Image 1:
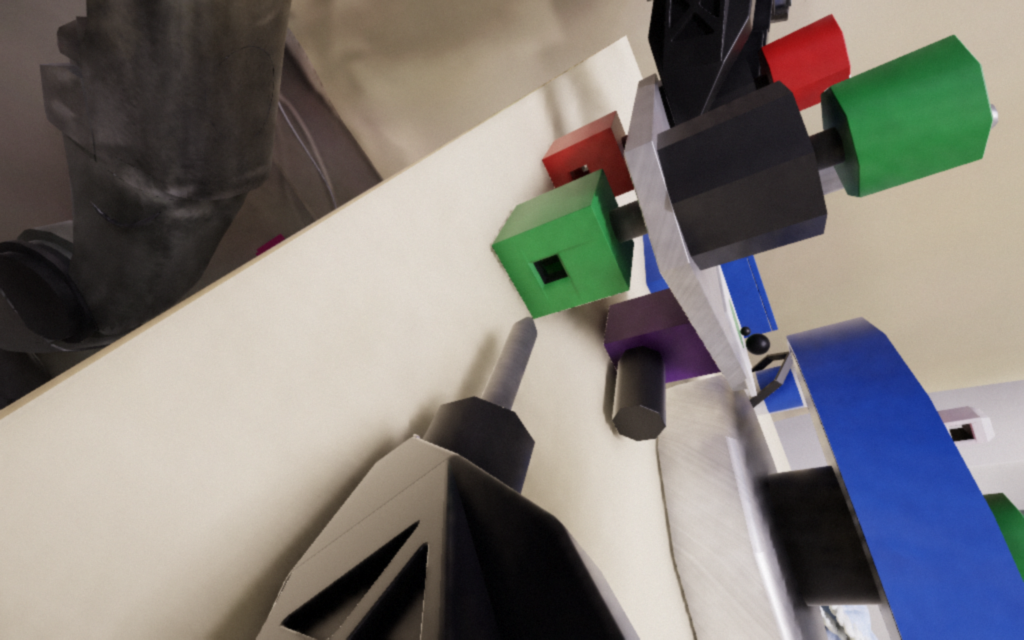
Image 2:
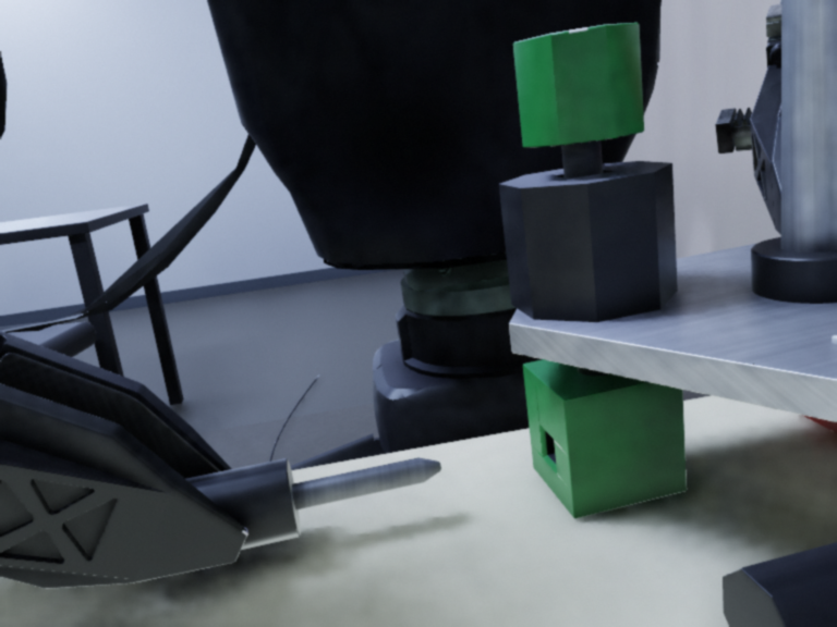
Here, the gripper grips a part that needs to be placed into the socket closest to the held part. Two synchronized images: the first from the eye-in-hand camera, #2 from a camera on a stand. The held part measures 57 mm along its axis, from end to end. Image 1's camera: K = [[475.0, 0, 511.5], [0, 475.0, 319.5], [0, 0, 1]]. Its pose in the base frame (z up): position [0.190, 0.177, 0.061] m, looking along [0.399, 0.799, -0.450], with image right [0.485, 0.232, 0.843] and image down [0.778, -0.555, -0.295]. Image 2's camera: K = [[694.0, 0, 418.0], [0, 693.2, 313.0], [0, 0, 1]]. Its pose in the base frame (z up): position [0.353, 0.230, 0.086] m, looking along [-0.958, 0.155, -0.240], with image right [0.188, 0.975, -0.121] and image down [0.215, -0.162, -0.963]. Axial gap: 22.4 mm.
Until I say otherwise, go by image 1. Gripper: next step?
Shift the part 2 mm away from the camera. Then slide it straight in.
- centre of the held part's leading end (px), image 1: x=528, y=320
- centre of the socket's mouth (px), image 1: x=549, y=270
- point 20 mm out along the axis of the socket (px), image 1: x=531, y=319
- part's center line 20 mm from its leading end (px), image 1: x=501, y=390
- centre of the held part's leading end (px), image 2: x=440, y=465
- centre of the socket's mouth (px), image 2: x=549, y=448
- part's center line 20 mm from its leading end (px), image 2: x=341, y=486
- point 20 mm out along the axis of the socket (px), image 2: x=454, y=470
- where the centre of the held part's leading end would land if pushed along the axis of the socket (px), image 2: x=546, y=442
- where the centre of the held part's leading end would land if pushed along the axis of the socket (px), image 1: x=550, y=265
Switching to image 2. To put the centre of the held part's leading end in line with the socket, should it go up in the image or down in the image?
down
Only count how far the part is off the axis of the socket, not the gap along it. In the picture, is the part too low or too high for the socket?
It's too high in the picture.
